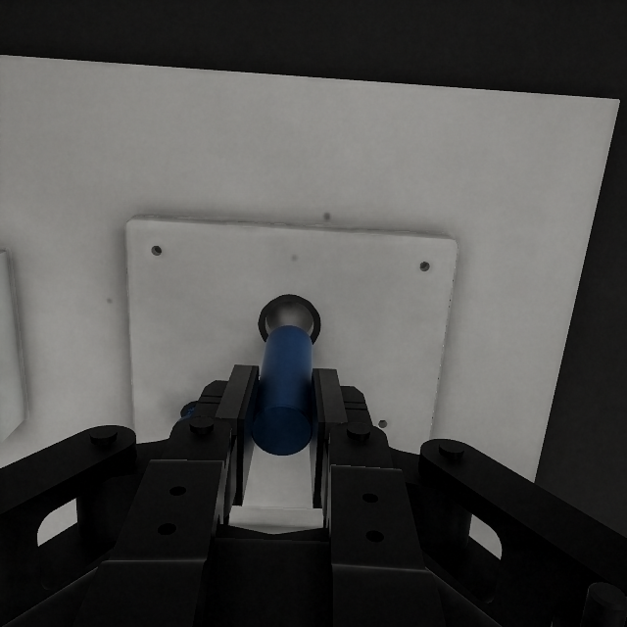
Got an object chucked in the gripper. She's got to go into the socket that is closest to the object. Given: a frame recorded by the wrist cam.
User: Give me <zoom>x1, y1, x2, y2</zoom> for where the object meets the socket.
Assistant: <zoom>180, 260, 400, 480</zoom>
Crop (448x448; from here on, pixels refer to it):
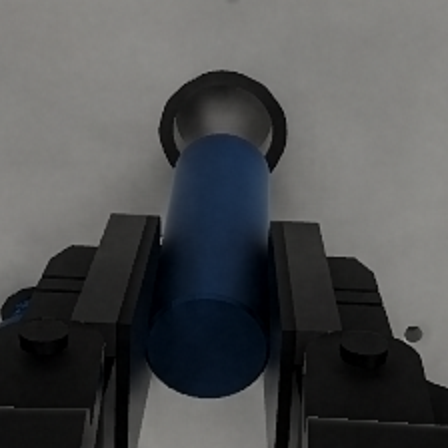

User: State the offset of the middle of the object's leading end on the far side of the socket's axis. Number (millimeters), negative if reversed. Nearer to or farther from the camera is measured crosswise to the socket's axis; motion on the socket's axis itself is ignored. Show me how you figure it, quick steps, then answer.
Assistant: Leading end at (222, 176), socket at (222, 132)
Gap along the axis ≈ 7.2 mm
Pushed straight in, it lands at (223, 160)
Its miss has a component of 28.2 px to the far side
Scale that way ≈ 5.42 px/mm
Offset = 28.2 / 5.42 = 5.2 mm
Final answer: 5.2

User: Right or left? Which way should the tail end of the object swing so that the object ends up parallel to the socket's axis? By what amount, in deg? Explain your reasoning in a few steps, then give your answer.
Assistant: Leading end at (222, 176)
30 mm back along its center line: (213, 268)
If it were straight, that would be at (216, 254)
The difference has a component of 1.9 px left
At about 7.07 px/mm, that's 1.9 / 7.07 = 0.3 mm
Its tail end leans asin(0.3 / 30) = 1° that way, so its leading end points right
Final answer: 1° right

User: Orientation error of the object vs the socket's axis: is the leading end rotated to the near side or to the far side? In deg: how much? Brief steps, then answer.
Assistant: If it were straight, the object would be seen about 22° from end-on
It's seen about 26° from end-on
Its tail end leans 26 - 22 = 4° to the far side, so its leading end points to the near side
Final answer: 4° to the near side

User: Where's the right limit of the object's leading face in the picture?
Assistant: (269, 179)

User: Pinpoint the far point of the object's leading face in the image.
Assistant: (219, 218)

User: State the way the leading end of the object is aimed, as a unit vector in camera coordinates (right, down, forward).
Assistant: [0.00, -0.39, 0.92]

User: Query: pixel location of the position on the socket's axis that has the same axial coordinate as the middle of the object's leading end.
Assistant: (221, 146)
